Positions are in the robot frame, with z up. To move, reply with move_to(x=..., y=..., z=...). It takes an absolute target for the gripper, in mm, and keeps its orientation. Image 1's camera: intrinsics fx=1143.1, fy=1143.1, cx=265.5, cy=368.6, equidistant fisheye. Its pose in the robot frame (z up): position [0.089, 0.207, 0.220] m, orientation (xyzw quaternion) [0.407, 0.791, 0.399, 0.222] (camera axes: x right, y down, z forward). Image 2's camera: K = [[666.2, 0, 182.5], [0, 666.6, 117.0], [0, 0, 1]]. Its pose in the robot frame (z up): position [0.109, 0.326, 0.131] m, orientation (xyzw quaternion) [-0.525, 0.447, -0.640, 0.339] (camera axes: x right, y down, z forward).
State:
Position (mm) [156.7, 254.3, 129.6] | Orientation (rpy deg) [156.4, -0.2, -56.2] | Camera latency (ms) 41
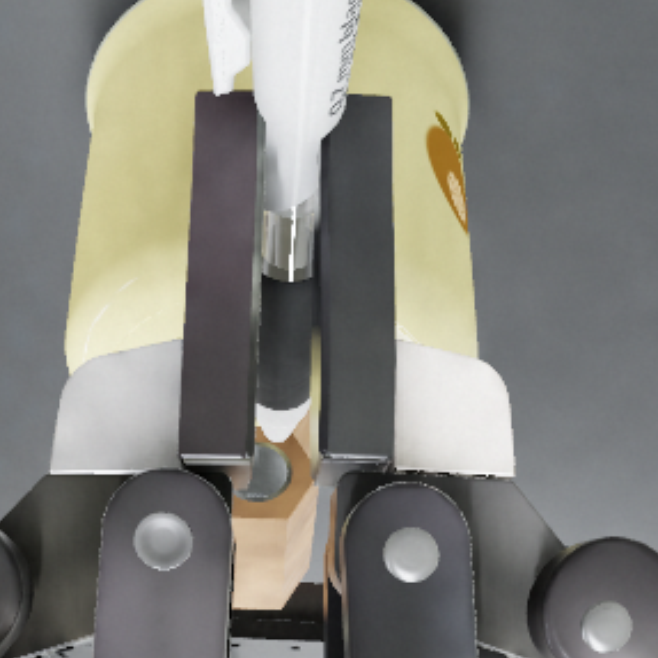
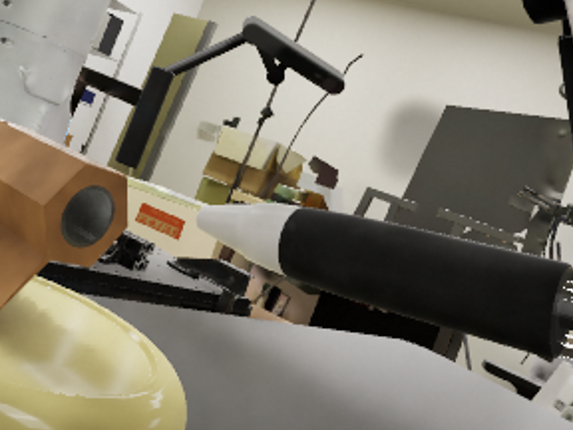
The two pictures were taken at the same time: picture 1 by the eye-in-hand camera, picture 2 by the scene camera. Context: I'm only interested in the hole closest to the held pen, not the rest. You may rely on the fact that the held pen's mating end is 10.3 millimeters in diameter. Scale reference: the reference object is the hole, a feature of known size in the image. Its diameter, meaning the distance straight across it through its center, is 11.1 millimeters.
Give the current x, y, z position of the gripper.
[156.7, 254.3, 129.6]
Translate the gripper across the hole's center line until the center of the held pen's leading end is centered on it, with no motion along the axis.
move_to(x=158.4, y=251.7, z=119.6)
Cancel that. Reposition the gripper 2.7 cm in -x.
move_to(x=129.7, y=254.3, z=129.6)
